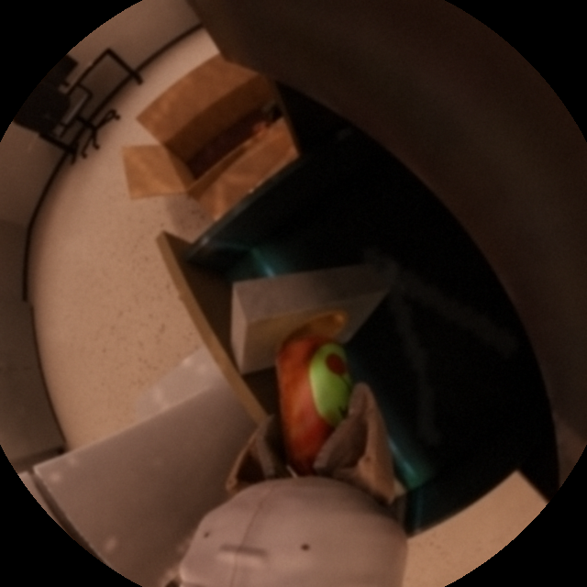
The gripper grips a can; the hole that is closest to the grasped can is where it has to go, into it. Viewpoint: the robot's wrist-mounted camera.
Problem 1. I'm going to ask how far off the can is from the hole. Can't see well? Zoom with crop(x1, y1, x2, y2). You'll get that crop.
crop(190, 260, 420, 490)
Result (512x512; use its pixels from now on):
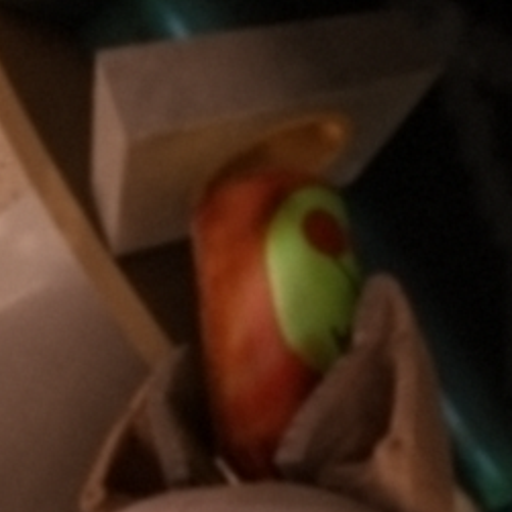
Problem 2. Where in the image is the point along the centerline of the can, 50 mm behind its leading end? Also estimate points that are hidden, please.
(283, 302)
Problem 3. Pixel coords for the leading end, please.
(264, 198)
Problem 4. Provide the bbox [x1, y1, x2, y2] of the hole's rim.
[203, 122, 341, 207]
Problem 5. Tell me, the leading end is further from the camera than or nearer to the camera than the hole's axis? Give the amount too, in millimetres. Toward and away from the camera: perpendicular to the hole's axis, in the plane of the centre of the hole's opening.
Unclear from this view: probably between 2.0 mm further and 14.0 mm further. I'd look again from closer, or from another side.
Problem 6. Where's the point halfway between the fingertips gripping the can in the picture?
(287, 324)
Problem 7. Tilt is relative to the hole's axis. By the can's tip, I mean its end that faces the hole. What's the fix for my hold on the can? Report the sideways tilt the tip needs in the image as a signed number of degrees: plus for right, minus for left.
-13°
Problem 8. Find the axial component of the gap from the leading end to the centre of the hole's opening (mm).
8.5 mm
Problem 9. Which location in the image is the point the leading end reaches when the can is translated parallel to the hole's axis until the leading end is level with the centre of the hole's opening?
(256, 182)
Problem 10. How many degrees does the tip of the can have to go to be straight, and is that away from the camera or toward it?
14°, toward the camera
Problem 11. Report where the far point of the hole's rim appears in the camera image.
(283, 189)
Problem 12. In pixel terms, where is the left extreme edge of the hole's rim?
(206, 202)
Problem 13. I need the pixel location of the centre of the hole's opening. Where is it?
(274, 168)
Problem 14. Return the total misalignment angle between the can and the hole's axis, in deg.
19 degrees
